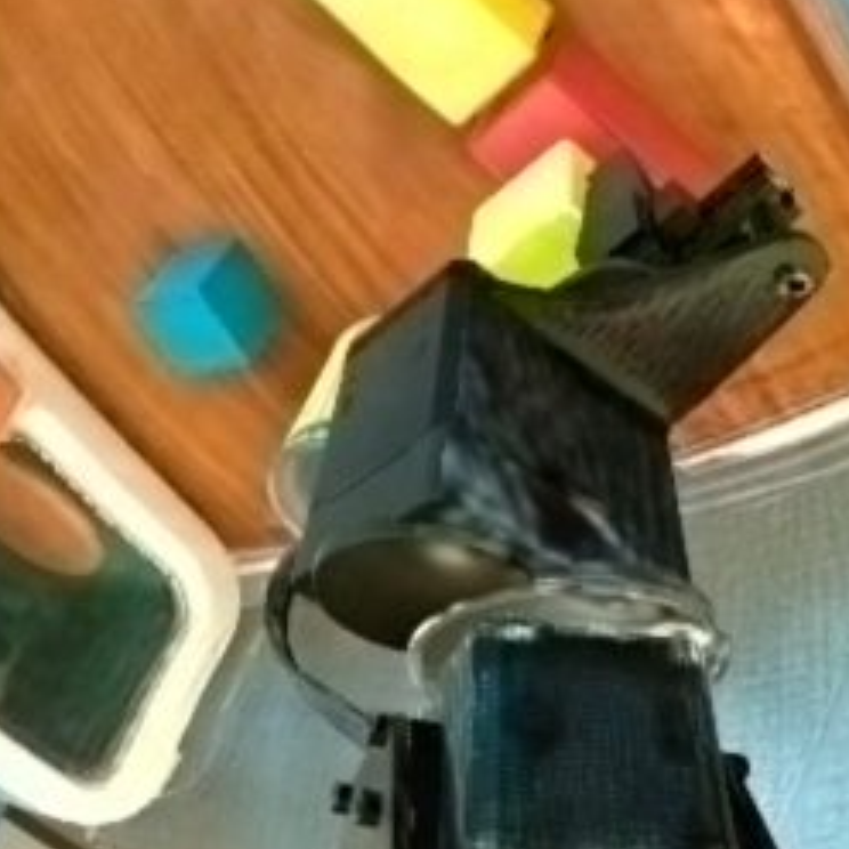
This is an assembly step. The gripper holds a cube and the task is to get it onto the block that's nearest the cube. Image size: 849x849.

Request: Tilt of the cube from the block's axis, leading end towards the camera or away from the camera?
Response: Away

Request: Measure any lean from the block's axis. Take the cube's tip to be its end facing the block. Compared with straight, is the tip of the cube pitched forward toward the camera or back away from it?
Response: The tip is pitched back away from the camera.

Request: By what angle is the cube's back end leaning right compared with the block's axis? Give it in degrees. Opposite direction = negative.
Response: 7
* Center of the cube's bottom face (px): (563, 214)
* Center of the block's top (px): (600, 197)
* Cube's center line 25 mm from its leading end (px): (563, 277)
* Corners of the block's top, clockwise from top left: (461, 148), (547, 70), (736, 241), (647, 306)
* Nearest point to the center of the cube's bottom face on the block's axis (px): (596, 217)
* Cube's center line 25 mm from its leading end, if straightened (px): (546, 281)
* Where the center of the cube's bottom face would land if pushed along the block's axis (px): (568, 195)
